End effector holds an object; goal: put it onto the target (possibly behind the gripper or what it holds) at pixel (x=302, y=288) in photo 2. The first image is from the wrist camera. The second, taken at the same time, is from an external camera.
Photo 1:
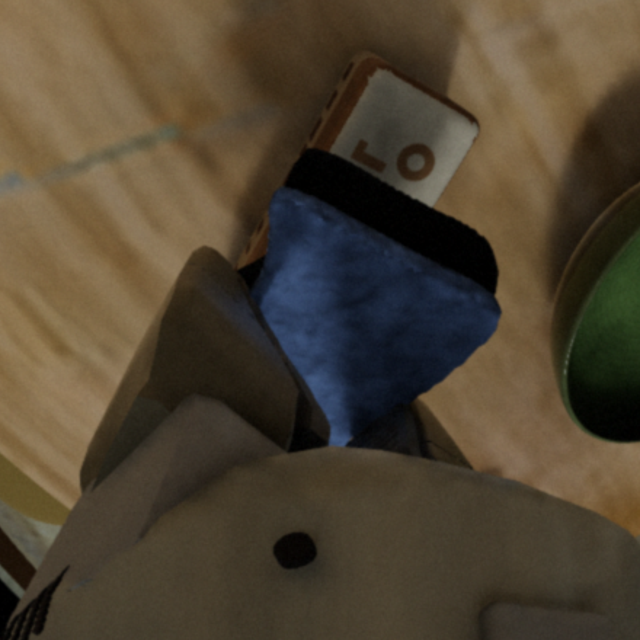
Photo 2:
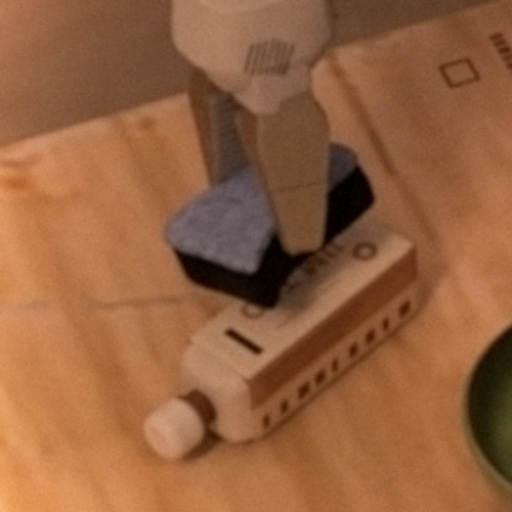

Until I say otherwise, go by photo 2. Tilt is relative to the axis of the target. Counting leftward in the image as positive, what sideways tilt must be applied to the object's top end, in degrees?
-16°

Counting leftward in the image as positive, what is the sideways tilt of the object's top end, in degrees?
16°

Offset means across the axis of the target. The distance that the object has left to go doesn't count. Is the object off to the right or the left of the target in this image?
The left

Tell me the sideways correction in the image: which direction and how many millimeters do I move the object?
Right, 9.5 mm

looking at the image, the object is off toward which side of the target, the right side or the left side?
the left side

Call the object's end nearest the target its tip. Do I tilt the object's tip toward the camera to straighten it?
No.

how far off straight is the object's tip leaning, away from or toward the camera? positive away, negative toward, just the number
-3°

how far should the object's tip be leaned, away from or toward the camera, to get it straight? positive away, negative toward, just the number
+3°

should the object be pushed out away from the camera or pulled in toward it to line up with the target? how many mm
pulled in toward the camera, 3.7 mm

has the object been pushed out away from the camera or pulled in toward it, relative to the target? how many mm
pushed out away from the camera, 3.7 mm
